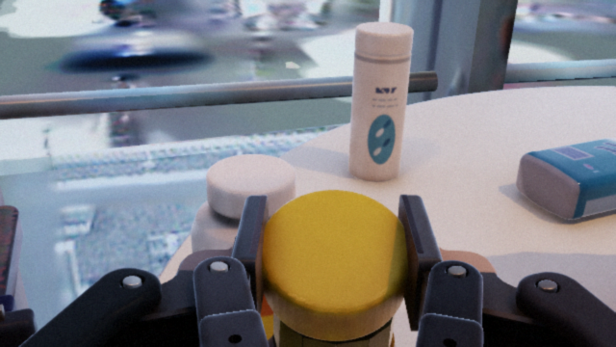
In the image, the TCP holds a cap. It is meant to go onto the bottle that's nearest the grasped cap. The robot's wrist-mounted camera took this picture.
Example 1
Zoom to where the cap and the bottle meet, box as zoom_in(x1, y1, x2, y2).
zoom_in(210, 127, 430, 347)
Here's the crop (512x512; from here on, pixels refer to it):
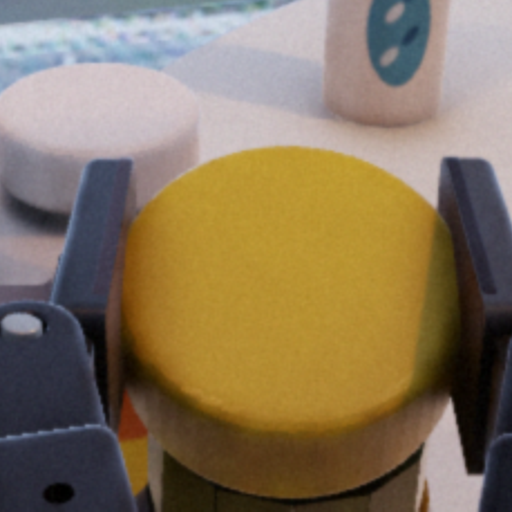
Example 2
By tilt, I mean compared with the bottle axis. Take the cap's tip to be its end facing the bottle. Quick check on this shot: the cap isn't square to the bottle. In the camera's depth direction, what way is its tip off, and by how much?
Away from the camera, 19.9°
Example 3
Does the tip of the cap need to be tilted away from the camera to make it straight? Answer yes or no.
no
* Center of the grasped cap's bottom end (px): (287, 350)
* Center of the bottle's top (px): (290, 405)
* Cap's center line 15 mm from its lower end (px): (290, 278)
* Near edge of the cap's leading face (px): (279, 503)
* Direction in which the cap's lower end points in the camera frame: [0.00, 0.69, 0.72]
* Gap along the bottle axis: 8.3 mm
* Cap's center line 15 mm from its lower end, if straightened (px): (292, 248)
